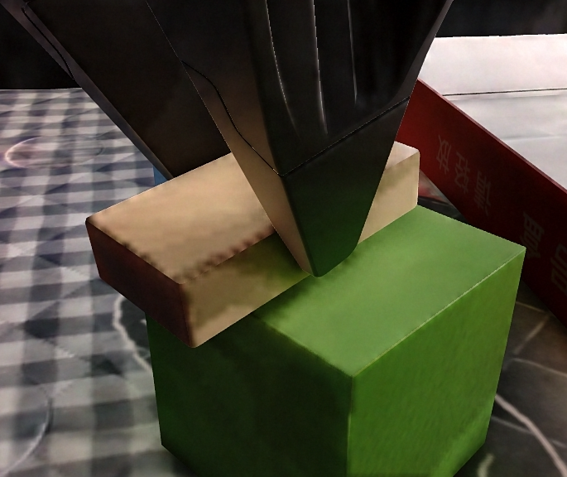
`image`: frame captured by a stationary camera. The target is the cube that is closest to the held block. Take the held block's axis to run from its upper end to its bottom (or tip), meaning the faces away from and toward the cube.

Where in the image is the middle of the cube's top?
(333, 243)
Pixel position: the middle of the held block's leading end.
(269, 240)
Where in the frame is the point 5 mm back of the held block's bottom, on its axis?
(267, 220)
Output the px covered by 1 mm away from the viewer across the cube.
2.4
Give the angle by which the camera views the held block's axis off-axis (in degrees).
56
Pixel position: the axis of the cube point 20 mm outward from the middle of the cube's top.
(338, 158)
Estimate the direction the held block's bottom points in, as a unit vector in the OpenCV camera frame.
[0.03, 0.83, 0.56]
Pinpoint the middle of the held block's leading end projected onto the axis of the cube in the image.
(334, 226)
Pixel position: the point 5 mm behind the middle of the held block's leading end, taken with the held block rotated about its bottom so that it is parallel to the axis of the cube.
(268, 219)
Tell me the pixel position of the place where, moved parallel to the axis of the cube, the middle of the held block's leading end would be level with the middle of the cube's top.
(269, 259)
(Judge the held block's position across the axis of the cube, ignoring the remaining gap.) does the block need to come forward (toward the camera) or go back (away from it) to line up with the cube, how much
back, 6.7 mm
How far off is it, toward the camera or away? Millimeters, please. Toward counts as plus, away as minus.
+6.7 mm
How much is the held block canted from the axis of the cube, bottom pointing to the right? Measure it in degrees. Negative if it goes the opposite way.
+4
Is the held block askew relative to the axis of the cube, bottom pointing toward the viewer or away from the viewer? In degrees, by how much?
4° away
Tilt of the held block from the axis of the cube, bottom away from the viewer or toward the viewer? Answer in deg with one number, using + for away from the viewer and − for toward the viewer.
+4
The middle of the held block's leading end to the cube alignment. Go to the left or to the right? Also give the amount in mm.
13.6 mm right
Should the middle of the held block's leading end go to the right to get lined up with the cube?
Yes
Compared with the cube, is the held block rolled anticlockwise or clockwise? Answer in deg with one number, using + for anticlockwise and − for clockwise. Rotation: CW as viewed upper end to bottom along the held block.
-2
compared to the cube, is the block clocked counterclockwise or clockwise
clockwise
